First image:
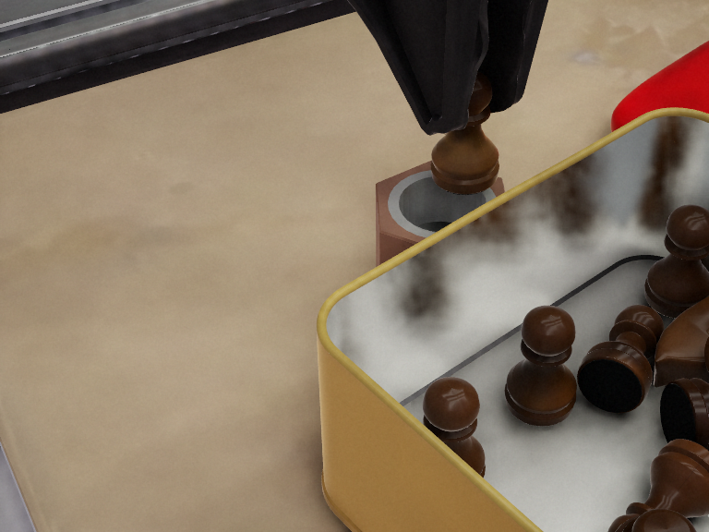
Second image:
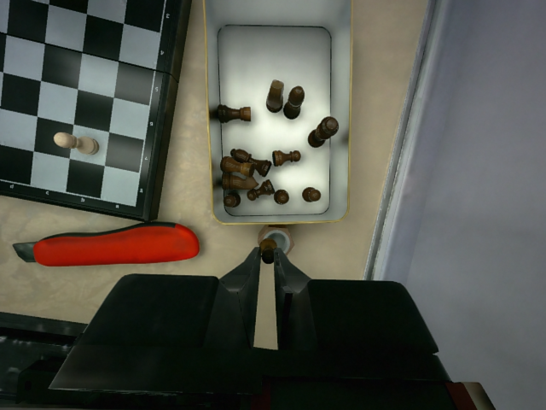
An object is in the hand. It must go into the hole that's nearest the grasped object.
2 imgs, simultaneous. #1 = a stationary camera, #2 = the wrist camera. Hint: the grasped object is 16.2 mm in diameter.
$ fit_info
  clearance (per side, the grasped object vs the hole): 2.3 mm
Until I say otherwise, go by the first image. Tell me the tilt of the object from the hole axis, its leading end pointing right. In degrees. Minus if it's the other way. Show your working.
Leading end at [464, 176]
10 mm back along its center line: [465, 142]
If it were straight, that would be at [466, 143]
The difference has a component of 1.3 px left
At about 4.31 px/mm, that's 1.3 / 4.31 = 0.3 mm
Its rear end leans asin(0.3 / 10) = 2° that way, so its leading end points right
=> 2
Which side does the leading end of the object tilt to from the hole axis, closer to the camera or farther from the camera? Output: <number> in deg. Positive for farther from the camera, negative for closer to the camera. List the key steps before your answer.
Leading end at [464, 176]
10 mm back along its center line: [465, 142]
If it were straight, that would be at [466, 143]
The difference has a component of 1.2 px farther from the camera
At about 2.59 px/mm, that's 1.2 / 2.59 = 0.5 mm
Its rear end leans asin(0.5 / 10) = 3° that way, so its leading end points closer to the camera
=> -3
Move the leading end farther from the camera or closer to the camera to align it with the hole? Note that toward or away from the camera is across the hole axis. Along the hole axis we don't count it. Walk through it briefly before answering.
The first image: leading end at [464, 176], hole at [442, 203]
The second image: leading end at [268, 245], hole at [276, 243]
Let g be the gap along the axis, d the offset away from the first image's camera, and s the offset to the right in the first image
s ≈ 4.9 mm
In the first image it looks 6.5 mm out along the axis: 0.77 g + 0.64 d - 0.01 s = 6.5
In the second image it looks -7.4 mm across the axis (right is positive): -0.82 d - 0.57 s = -7.4
Solving: g = 3.8 mm, d = 5.6 mm
=> Closer
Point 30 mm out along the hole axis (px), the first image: [447, 98]
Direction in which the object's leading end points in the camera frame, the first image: [0.04, 0.77, 0.64]
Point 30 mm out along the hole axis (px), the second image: [278, 255]
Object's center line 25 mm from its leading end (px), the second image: [268, 257]
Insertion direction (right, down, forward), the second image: [-0.05, -0.09, 1.00]
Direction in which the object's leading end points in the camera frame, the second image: [-0.04, -0.14, 0.99]
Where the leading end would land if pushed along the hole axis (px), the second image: [268, 244]
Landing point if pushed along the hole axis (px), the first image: [463, 189]
